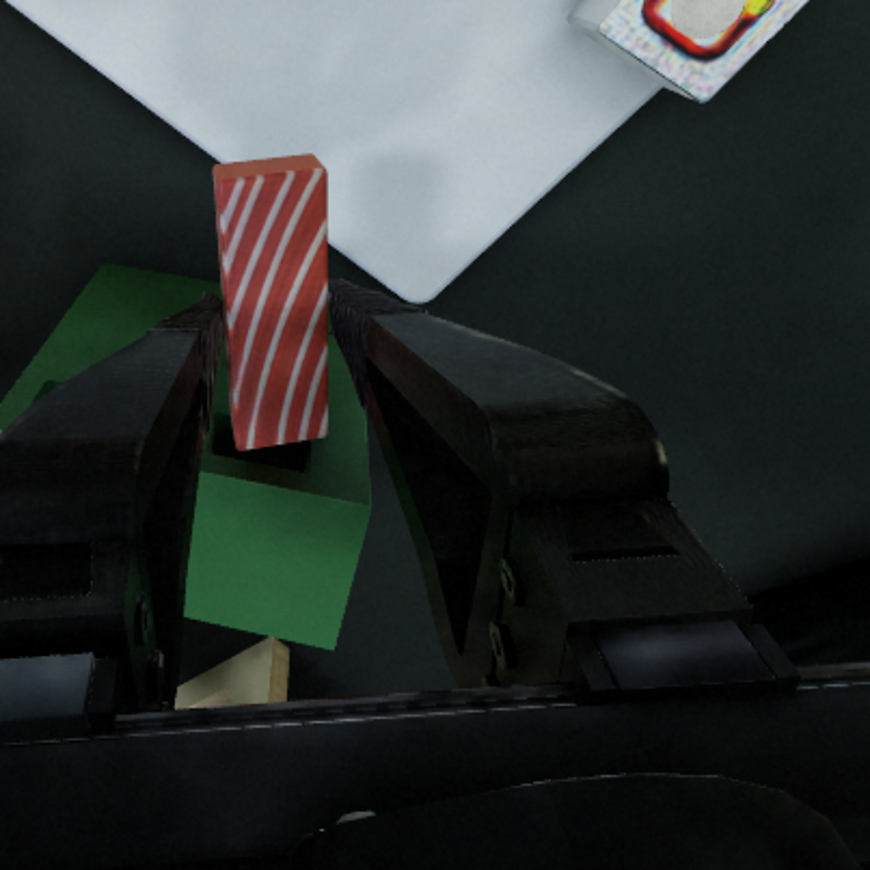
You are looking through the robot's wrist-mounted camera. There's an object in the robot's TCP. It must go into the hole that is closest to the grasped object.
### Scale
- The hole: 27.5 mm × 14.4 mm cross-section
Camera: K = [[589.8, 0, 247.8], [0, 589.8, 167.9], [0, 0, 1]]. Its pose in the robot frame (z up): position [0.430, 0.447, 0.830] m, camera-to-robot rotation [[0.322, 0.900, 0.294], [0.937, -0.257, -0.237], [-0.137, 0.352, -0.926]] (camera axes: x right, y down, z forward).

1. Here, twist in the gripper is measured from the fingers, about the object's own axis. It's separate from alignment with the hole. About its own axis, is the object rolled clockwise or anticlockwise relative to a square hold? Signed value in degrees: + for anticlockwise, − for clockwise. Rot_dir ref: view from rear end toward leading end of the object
7.9
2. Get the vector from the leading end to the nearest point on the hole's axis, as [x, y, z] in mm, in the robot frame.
[-1.8, -3.9, 0.3]
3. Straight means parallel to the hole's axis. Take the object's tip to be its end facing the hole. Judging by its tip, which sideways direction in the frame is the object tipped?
Right
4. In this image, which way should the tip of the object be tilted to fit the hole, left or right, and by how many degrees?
Left, 9.5 degrees
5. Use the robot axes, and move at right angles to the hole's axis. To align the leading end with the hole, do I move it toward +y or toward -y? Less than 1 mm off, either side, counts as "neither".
-y
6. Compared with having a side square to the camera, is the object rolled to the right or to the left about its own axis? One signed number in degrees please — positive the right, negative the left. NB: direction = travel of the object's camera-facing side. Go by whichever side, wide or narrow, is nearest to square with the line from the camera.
10.1
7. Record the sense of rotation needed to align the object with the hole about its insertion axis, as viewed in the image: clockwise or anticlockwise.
clockwise
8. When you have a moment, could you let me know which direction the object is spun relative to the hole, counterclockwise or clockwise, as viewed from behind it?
Counterclockwise
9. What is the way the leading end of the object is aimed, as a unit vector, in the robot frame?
[0.96, -0.28, 0.01]
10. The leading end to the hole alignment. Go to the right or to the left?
Left
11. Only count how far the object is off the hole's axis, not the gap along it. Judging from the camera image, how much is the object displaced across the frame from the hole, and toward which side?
4 mm toward the right
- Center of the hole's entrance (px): [260, 441]
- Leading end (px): [278, 429]
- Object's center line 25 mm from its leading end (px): [275, 351]
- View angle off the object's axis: 46.0 degrees
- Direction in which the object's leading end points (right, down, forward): [0.05, 0.94, 0.34]
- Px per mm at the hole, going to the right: 3.7
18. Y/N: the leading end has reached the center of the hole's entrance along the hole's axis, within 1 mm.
No
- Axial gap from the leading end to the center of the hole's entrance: 5 mm
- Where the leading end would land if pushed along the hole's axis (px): [276, 443]
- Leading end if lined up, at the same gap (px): [262, 427]
